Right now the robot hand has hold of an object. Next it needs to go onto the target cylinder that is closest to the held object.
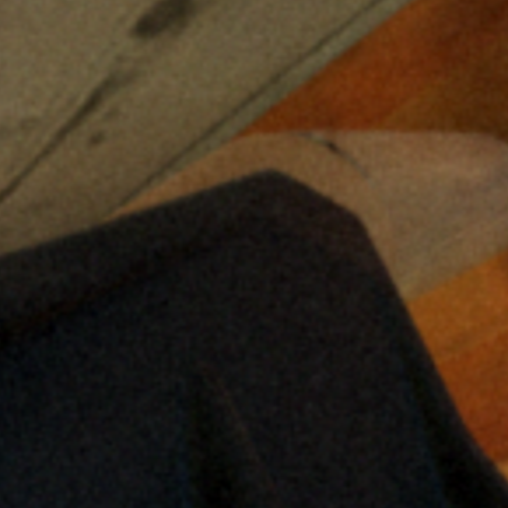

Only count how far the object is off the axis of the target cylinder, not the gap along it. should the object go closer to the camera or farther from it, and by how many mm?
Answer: farther from the camera, 3.4 mm

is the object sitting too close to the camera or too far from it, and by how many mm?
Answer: too close to the camera, 3.4 mm

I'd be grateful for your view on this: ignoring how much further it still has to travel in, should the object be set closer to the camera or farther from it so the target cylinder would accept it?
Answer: farther

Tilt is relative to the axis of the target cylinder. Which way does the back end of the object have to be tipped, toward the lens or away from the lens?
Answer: Away from the lens

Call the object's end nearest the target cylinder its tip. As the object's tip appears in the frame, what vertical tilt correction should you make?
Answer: Tip tilted down

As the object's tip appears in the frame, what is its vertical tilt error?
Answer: Tip tilted up
